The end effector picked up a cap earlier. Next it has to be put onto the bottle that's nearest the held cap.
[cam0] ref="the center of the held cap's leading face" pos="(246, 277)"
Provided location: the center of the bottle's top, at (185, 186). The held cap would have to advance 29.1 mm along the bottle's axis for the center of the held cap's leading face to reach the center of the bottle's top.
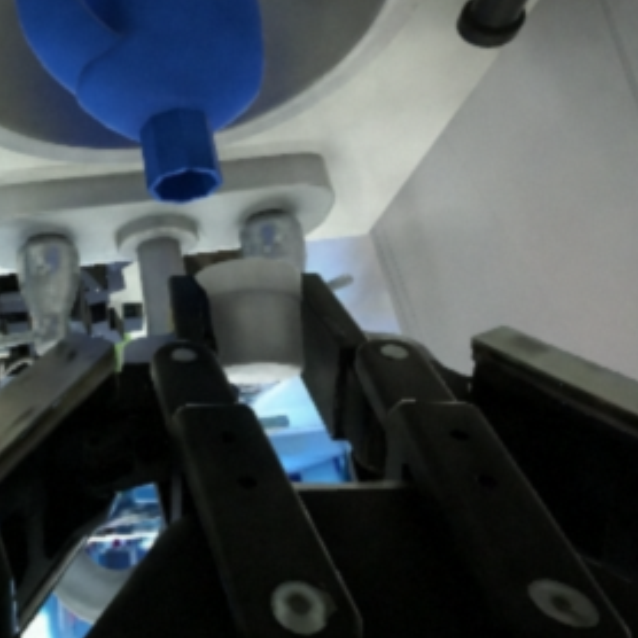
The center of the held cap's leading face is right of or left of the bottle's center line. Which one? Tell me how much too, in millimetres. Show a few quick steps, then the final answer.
Leading end at (246, 277), bottle at (185, 186)
Gap along the axis ≈ 29.1 mm
Pushed straight on, it lands at (223, 173)
Its miss has a component of 40.0 px right
Scale that way ≈ 3.83 px/mm
Offset = 40.0 / 3.83 = 10.4 mm
Final answer: 10.4 mm right
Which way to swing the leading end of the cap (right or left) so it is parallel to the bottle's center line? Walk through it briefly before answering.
Leading end at (246, 277)
20 mm back along its center line: (254, 361)
If it were straight, that would be at (263, 360)
The difference has a component of 9.5 px left
At about 4.49 px/mm, that's 9.5 / 4.49 = 2.1 mm
Its back end leans asin(2.1 / 20) = 6° that way, so its leading end points right
Final answer: left
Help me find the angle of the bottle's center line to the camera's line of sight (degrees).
62
